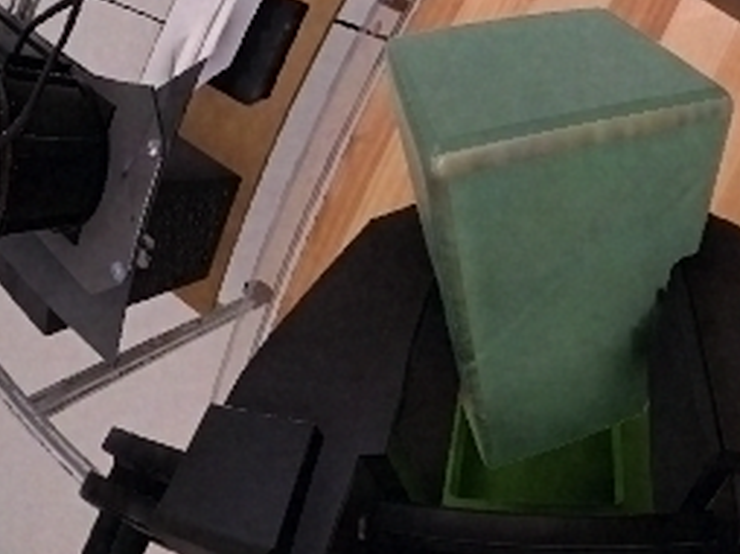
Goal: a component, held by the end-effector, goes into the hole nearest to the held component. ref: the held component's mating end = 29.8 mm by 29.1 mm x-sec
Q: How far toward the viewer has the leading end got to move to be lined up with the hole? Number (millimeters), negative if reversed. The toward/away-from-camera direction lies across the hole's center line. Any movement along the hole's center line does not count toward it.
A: 0.2

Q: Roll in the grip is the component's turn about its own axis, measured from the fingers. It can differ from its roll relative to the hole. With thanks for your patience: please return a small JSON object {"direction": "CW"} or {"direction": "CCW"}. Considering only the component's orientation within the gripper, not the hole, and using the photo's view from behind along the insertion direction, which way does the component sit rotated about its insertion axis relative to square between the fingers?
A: {"direction": "CCW"}

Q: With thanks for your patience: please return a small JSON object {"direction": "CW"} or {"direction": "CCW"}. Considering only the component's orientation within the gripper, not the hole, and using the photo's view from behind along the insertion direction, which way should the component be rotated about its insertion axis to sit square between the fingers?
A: {"direction": "CW"}

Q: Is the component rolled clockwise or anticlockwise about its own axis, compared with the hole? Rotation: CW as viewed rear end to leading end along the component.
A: Anticlockwise

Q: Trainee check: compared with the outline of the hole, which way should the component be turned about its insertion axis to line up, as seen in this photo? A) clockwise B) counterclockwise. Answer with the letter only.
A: A

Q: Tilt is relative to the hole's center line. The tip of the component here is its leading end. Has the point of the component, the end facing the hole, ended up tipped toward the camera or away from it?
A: Away from it

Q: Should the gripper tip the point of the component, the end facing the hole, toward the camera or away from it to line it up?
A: Toward the camera

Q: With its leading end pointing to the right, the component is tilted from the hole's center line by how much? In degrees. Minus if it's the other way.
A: 1
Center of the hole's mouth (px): (539, 430)
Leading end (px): (540, 379)
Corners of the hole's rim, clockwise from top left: (468, 363), (615, 368), (624, 504), (448, 496)
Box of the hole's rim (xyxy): [448, 363, 624, 504]
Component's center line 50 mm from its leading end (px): (539, 146)
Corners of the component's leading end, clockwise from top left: (442, 343), (581, 301), (648, 414), (487, 473)
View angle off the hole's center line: 28°
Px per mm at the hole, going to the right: 4.7
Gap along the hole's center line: 19.4 mm
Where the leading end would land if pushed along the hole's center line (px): (538, 429)
